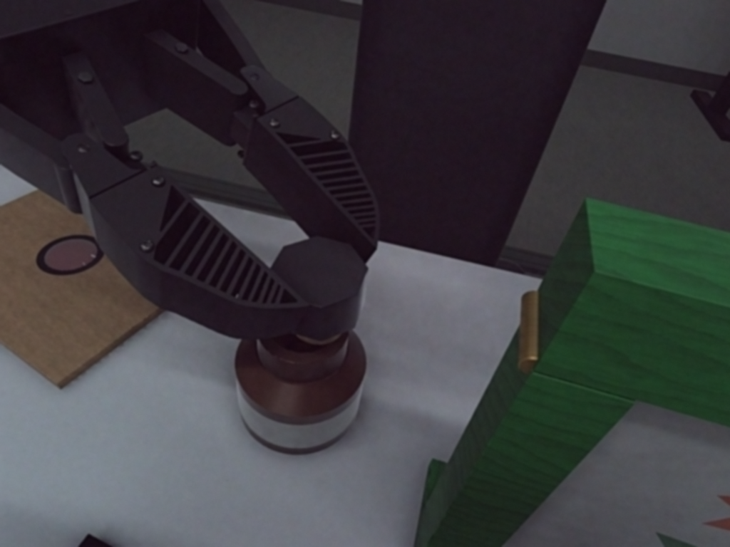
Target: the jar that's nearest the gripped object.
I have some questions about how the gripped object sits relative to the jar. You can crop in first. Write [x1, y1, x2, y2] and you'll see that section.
[250, 210, 440, 400]
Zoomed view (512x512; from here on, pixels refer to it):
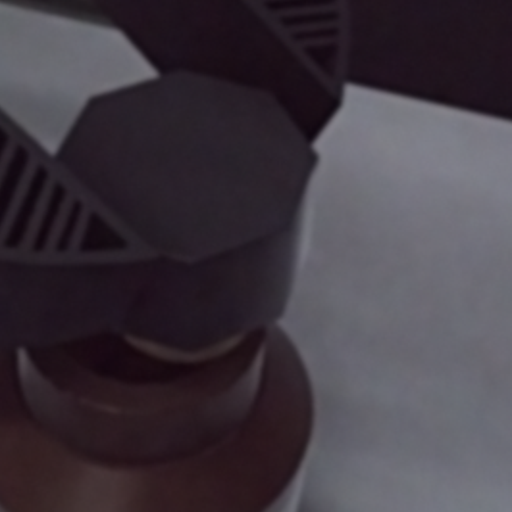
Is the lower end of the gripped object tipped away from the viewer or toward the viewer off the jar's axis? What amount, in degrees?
3° away
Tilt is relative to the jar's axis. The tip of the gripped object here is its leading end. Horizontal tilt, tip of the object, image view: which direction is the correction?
Left
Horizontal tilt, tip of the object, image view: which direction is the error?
Right
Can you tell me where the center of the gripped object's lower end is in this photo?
(185, 305)
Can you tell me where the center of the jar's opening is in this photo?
(143, 310)
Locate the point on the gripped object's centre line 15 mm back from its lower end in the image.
(185, 233)
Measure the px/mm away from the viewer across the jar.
5.6
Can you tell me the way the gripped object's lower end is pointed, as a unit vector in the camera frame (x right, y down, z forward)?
[-0.07, 0.69, 0.72]
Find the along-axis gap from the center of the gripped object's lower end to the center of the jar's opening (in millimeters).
2.6
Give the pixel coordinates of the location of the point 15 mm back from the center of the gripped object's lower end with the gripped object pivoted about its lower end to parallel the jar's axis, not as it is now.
(191, 229)
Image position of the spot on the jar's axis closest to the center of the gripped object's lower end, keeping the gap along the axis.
(144, 298)
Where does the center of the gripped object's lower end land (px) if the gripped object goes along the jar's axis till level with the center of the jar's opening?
(184, 317)
